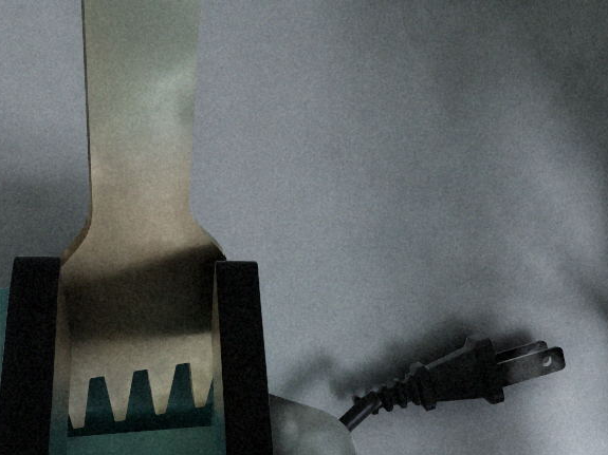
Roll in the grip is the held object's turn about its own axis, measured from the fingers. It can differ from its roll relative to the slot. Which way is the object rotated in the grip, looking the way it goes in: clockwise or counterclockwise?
counterclockwise

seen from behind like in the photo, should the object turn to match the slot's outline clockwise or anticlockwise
clockwise

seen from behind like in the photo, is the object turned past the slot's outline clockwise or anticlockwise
anticlockwise

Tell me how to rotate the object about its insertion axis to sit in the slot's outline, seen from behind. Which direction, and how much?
Clockwise, 7 degrees

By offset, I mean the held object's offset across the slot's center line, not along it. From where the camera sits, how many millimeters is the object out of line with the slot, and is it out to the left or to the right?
2 mm, to the right

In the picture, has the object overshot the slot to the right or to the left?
It has overshot to the right.

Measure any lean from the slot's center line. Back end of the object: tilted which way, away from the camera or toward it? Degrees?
Toward the camera, 2°

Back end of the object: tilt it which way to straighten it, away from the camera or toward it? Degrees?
Away from the camera, 2°

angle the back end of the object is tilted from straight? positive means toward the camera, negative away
+2°

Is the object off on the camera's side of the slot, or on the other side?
the other side

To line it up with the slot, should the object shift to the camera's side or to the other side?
the camera's side
